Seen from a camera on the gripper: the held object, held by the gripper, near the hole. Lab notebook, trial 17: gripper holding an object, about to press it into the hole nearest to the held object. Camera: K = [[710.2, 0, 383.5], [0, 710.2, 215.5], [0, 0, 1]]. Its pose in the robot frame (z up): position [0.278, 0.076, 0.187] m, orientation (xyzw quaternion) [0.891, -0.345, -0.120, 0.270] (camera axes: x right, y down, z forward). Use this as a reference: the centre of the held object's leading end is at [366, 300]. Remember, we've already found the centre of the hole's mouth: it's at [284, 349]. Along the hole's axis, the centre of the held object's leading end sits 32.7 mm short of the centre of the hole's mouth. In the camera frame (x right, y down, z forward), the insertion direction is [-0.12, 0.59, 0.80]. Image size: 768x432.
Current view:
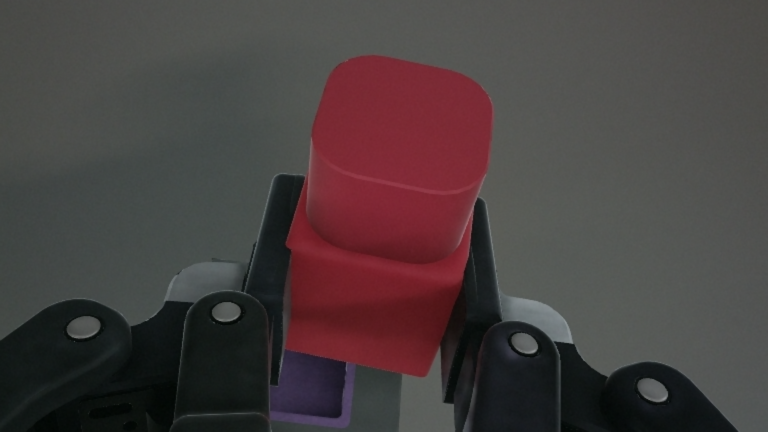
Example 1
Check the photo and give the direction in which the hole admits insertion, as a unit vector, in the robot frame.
[-0.73, -0.60, -0.32]
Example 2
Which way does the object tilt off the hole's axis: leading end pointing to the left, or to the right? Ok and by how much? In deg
1 degree left
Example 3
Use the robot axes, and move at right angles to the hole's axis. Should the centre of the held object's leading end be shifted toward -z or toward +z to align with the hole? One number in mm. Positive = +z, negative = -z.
-1.2
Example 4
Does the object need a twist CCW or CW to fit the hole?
It needs a 5° twist CCW.
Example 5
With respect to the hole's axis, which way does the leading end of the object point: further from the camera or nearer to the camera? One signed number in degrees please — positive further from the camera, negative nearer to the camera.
0
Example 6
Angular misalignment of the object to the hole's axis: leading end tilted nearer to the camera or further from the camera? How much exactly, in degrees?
0 degrees
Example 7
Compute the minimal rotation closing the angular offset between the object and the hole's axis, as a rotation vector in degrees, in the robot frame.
[0, 0, 1]
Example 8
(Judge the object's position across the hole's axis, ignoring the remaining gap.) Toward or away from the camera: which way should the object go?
Away from the camera
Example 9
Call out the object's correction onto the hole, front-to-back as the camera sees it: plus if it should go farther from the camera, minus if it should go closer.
+1.8 mm
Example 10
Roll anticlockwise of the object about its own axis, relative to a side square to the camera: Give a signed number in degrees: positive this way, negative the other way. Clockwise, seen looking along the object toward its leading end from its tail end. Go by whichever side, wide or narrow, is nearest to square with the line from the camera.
1
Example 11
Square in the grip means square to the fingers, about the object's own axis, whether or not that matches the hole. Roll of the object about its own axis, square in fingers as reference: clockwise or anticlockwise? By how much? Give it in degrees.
6 degrees clockwise
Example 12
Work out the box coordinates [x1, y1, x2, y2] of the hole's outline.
[206, 287, 354, 419]
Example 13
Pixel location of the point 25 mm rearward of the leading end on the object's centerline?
[380, 235]
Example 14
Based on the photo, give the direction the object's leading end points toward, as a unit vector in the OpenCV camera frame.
[-0.13, 0.60, 0.79]
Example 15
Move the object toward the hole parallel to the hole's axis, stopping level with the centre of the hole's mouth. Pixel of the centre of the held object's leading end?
[354, 362]
